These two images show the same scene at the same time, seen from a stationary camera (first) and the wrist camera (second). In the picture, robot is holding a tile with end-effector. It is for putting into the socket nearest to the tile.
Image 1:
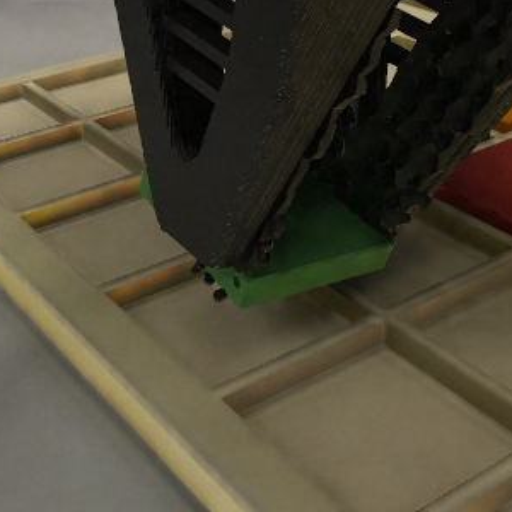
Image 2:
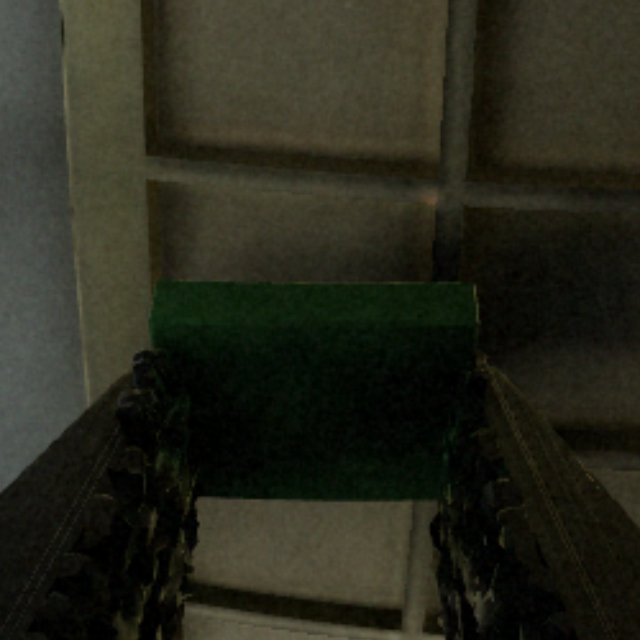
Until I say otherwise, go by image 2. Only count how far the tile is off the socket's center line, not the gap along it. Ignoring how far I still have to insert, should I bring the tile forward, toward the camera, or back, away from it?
I should bring it back.

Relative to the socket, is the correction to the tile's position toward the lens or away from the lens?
Away from the lens

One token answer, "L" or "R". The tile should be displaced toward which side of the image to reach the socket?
L

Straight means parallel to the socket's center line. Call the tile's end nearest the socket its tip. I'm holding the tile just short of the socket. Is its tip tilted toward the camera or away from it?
Toward the camera.

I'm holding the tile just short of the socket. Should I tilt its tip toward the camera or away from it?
Away from the camera.

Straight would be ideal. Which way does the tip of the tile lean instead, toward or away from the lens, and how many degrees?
Toward the lens, 13.2°

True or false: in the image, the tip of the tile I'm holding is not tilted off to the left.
False
